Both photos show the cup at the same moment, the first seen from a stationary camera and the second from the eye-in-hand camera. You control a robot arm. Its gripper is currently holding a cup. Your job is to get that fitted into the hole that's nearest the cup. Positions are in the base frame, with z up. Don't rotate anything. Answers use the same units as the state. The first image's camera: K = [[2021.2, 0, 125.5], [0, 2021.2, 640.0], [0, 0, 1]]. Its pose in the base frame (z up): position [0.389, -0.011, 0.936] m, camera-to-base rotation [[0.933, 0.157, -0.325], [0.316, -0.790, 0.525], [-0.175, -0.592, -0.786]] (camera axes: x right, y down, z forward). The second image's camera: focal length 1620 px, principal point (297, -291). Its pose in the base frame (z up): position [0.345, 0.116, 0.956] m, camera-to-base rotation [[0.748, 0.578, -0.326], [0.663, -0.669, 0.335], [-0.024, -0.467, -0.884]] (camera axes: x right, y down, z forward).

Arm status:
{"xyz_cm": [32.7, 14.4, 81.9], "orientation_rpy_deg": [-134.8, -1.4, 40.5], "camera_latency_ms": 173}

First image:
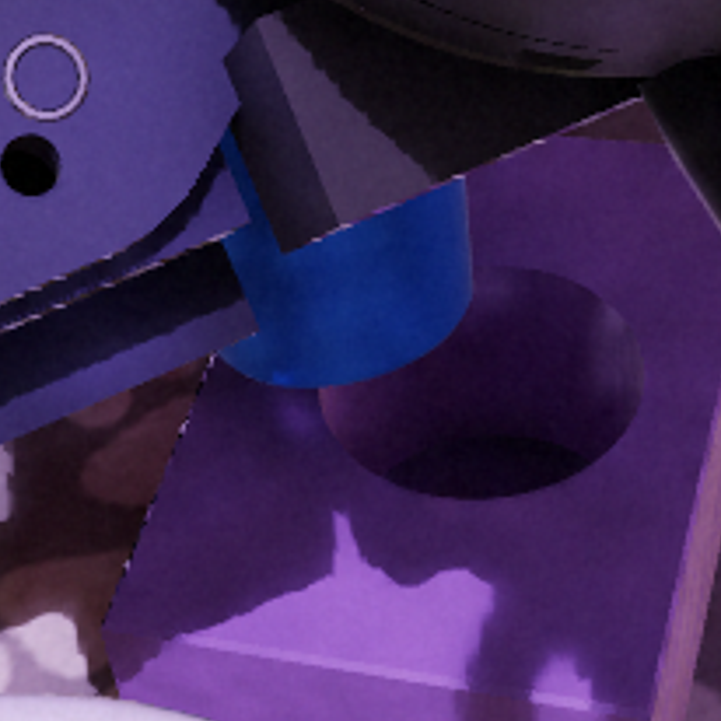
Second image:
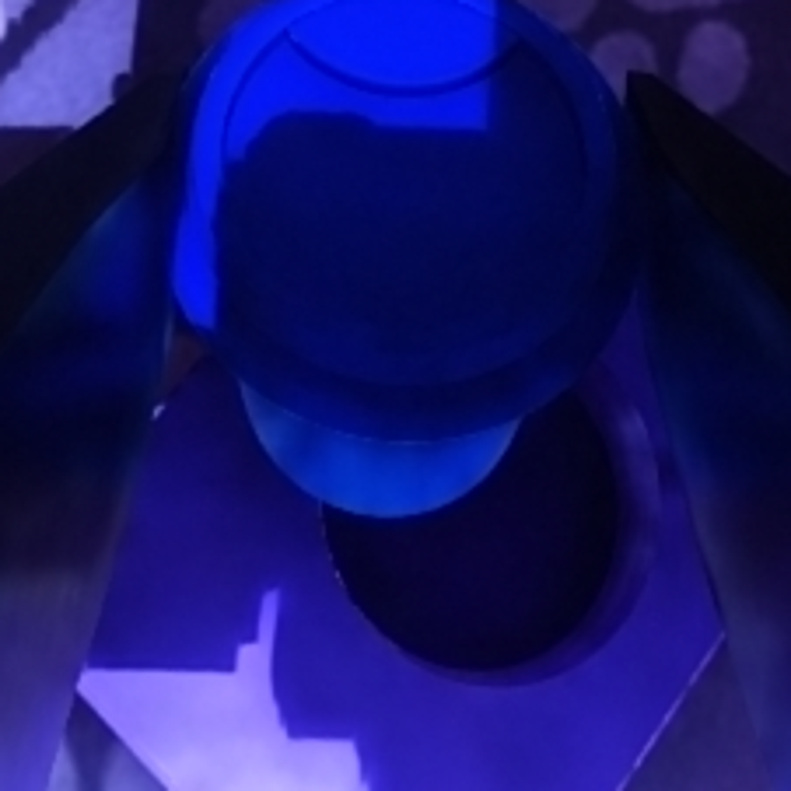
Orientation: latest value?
[-134.8, -1.4, 40.5]
